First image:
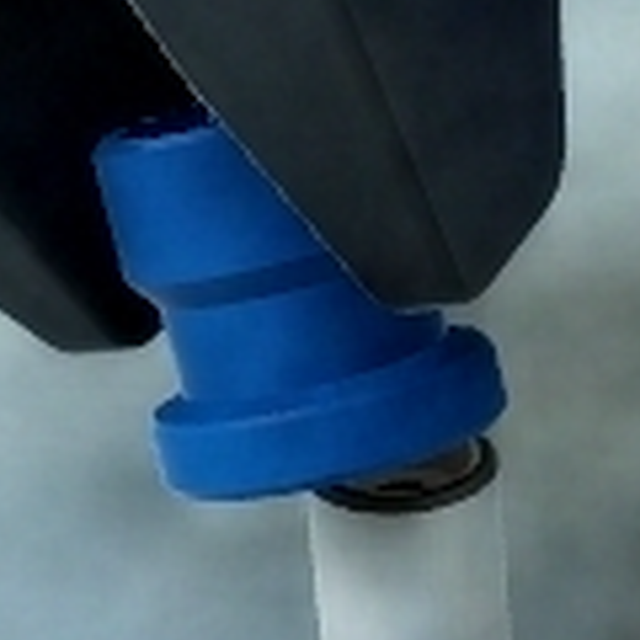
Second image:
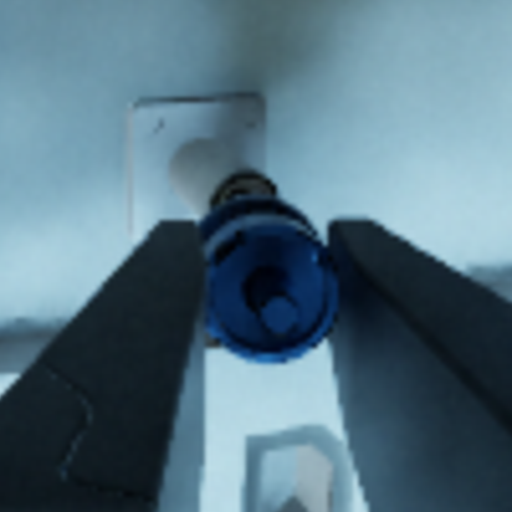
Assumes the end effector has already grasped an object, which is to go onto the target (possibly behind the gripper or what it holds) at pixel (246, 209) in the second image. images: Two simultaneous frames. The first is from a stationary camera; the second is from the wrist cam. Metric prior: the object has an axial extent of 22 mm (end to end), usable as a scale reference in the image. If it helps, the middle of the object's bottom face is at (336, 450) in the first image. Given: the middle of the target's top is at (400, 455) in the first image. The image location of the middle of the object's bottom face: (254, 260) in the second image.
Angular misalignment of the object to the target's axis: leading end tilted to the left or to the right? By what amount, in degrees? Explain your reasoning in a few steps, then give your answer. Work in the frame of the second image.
Leading end at (254, 260)
20 mm back along its center line: (276, 308)
If it were straight, that would be at (337, 339)
The difference has a component of 57.8 px to the left
At about 10.27 px/mm, that's 57.8 / 10.27 = 5.6 mm
Its back end leans asin(5.6 / 20) = 16° that way, so its leading end points to the right
Answer: right, 16°
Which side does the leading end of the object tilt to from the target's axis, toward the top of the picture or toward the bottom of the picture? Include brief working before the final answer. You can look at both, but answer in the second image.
Leading end at (254, 260)
20 mm back along its center line: (276, 308)
If it were straight, that would be at (337, 339)
The difference has a component of 33.2 px toward the top of the picture
At about 10.25 px/mm, that's 33.2 / 10.25 = 3.2 mm
Its back end leans asin(3.2 / 20) = 9° that way, so its leading end points toward the bottom of the picture
Answer: down
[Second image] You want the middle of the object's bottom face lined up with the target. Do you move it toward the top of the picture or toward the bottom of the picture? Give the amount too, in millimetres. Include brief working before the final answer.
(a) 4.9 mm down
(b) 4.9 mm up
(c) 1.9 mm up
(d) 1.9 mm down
Leading end at (254, 260), target at (246, 209)
Gap along the axis ≈ 2.8 mm
Pushed straight on, it lands at (244, 251)
Its miss has a component of 42.6 px toward the bottom of the picture
Scale that way ≈ 8.61 px/mm
Offset = 42.6 / 8.61 = 4.9 mm
Answer: b
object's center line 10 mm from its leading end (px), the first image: (278, 222)
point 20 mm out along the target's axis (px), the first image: (363, 27)
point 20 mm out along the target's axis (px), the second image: (327, 276)
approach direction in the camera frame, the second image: [-0.28, -0.24, 0.93]
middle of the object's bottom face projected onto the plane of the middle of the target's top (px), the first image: (342, 507)
